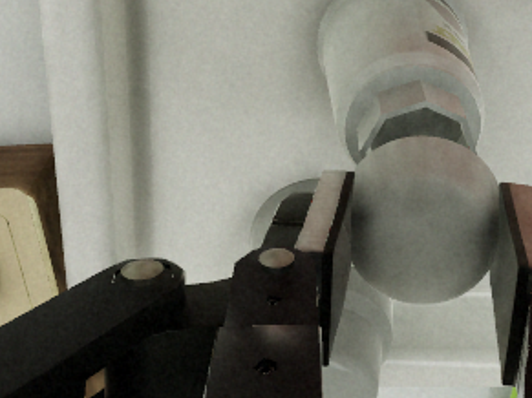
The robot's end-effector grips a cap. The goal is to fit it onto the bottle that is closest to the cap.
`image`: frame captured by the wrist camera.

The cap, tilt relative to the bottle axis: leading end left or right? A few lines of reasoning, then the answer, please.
Leading end at (422, 205)
10 mm back along its center line: (421, 233)
If it were straight, that would be at (429, 234)
The difference has a component of 7.1 px left
At about 5.17 px/mm, that's 7.1 / 5.17 = 1.4 mm
Its rear end leans asin(1.4 / 10) = 8° that way, so its leading end points right
Answer: right

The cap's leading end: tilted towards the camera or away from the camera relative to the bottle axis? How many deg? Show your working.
Leading end at (422, 205)
10 mm back along its center line: (421, 233)
If it were straight, that would be at (429, 234)
The difference has a component of 2.6 px towards the camera
At about 4.22 px/mm, that's 2.6 / 4.22 = 0.6 mm
Its rear end leans asin(0.6 / 10) = 3° that way, so its leading end points away from the camera
Answer: 3 degrees away
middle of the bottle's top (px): (419, 154)
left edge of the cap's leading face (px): (347, 217)
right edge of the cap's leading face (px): (500, 193)
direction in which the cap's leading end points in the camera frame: [0.05, -0.41, 0.91]
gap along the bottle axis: 15.1 mm
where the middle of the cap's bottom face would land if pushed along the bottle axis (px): (414, 168)
